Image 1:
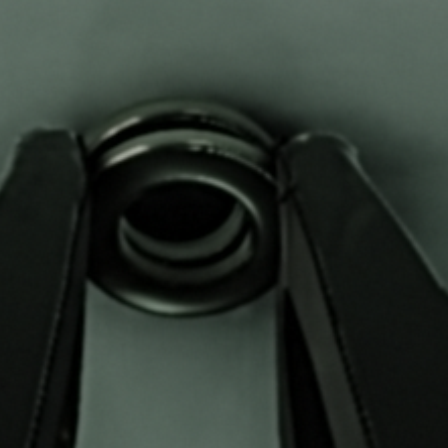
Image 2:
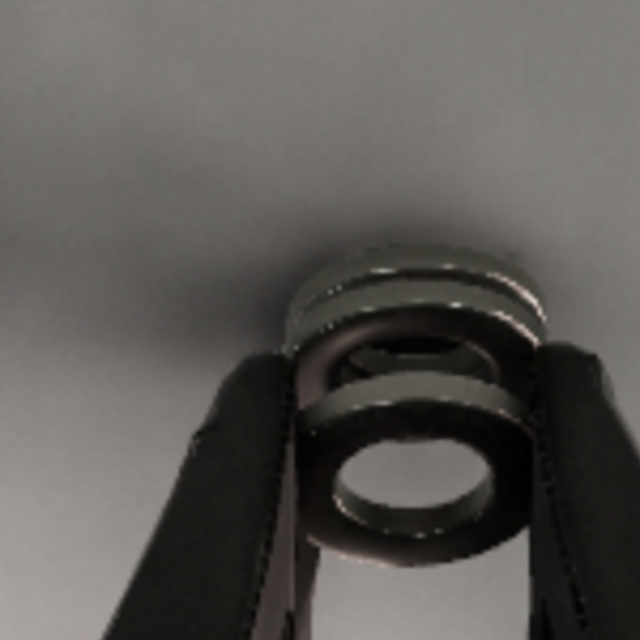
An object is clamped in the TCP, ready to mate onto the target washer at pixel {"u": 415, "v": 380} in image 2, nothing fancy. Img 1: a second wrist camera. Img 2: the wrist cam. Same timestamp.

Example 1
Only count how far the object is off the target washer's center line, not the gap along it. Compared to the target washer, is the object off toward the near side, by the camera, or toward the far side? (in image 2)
Toward the far side, 1.9 mm.

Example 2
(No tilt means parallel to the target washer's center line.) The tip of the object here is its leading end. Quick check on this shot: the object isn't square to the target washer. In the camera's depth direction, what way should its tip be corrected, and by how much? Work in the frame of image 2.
Toward the camera, 7°

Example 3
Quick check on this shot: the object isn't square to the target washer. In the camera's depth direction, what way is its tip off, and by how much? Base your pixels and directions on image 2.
Away from the camera, 7°

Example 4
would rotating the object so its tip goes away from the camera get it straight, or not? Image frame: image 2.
no
